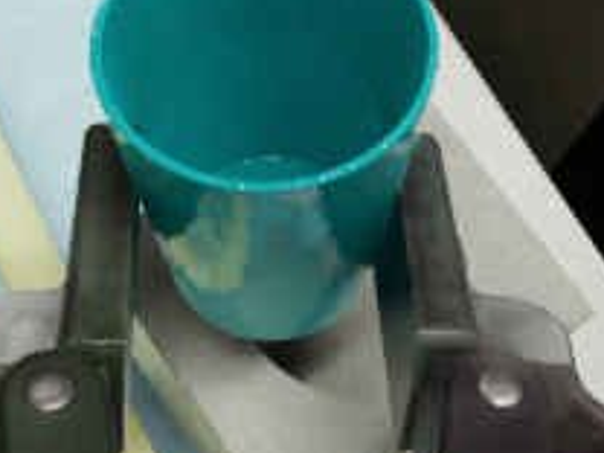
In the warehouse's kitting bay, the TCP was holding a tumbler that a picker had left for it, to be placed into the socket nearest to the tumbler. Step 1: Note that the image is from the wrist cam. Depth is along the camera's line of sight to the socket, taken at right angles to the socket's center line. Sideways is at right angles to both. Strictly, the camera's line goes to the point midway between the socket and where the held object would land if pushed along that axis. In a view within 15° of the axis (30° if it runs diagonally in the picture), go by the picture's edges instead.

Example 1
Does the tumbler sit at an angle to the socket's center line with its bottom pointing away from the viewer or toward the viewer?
Toward
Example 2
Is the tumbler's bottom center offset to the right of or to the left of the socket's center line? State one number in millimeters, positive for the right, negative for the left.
-12.7
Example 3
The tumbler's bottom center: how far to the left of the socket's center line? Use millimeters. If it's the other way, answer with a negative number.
+12.7
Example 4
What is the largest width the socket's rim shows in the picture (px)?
239 px
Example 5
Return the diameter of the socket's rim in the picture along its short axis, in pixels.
227 px
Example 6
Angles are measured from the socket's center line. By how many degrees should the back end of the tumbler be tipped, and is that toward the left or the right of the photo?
9°, toward the right.
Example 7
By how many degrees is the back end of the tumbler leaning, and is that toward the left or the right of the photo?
9°, toward the left.
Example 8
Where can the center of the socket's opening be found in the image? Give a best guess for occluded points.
(351, 274)
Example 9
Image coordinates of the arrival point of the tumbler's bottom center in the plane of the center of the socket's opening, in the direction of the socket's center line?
(269, 256)
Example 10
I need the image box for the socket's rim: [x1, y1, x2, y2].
[233, 163, 468, 394]
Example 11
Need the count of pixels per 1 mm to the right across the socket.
6.5
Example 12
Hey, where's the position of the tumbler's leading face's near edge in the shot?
(231, 336)
